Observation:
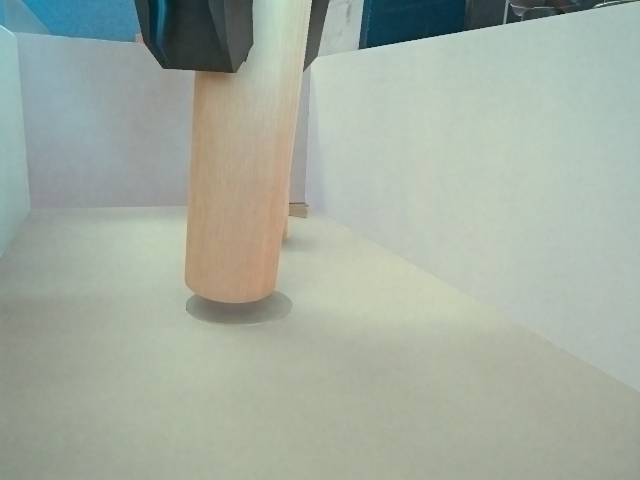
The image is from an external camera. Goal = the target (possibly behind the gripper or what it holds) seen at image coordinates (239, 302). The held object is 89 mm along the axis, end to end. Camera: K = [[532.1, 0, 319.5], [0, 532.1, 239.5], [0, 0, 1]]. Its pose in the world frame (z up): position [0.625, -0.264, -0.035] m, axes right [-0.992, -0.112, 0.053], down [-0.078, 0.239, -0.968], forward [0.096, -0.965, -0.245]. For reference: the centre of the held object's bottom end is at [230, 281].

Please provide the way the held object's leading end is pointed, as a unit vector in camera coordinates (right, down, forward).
[-0.14, 0.91, 0.38]

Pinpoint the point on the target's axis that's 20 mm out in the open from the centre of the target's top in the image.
[240, 242]

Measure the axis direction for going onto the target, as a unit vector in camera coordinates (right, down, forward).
[-0.05, 0.97, 0.25]

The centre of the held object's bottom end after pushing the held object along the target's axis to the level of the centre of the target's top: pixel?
[230, 300]

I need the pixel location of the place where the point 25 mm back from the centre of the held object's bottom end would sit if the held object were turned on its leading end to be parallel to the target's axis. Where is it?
[231, 204]

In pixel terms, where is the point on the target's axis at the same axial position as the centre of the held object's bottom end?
[240, 283]

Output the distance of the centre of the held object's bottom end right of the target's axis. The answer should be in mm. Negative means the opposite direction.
-3

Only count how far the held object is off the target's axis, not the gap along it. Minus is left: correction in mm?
3 mm

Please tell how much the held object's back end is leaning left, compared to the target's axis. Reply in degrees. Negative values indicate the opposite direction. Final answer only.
-4

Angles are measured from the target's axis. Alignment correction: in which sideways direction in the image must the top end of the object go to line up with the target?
Left

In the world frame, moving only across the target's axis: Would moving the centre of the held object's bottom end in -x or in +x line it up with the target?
-x

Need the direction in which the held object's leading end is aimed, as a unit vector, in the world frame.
[0.11, -0.13, -0.99]

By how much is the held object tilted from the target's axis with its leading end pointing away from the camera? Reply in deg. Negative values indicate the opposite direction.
9

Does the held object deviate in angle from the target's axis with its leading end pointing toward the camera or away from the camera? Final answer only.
away

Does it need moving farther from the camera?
No.

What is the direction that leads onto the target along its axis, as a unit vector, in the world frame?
[0.00, 0.00, -1.00]

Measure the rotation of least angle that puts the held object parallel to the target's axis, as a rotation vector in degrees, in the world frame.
[8, 6, 0]

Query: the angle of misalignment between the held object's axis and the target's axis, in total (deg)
10
